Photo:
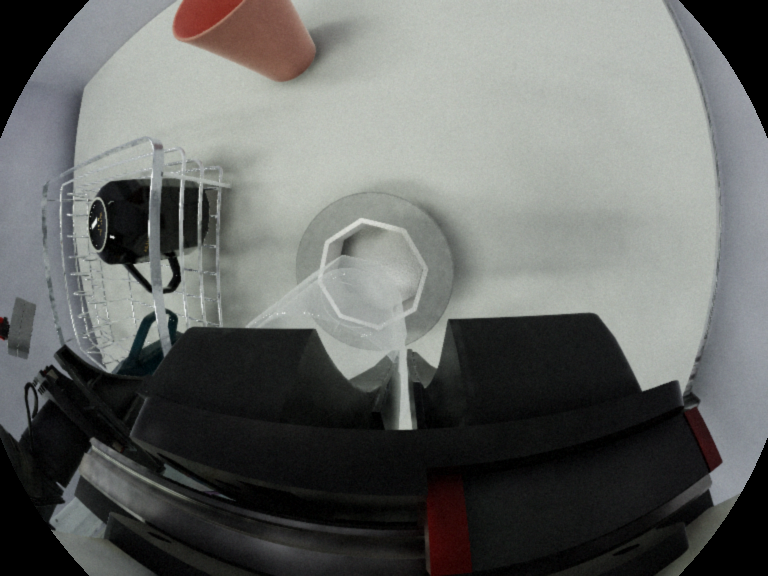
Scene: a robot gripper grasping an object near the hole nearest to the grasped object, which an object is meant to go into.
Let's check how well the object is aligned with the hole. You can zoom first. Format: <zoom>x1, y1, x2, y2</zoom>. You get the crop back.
<zoom>260, 140, 480, 360</zoom>
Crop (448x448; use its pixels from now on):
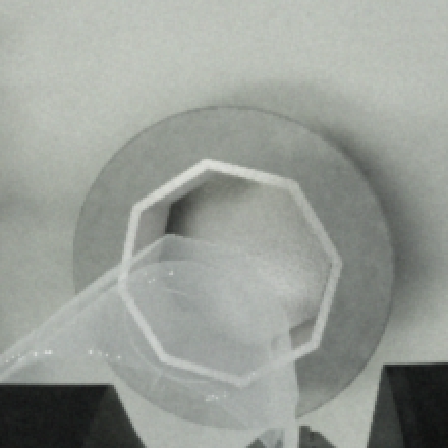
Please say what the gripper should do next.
Tilt the object's tail end 4 degrees left and 12 degrees up in the image, pivoting on its leading end. Move the object 8 mm right and 14 mm up in the image. Then push it straight in.
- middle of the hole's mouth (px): (224, 276)
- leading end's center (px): (190, 323)
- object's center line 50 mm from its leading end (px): (156, 409)
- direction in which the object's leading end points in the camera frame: [0.10, -0.44, 0.89]
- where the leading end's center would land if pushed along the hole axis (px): (202, 311)
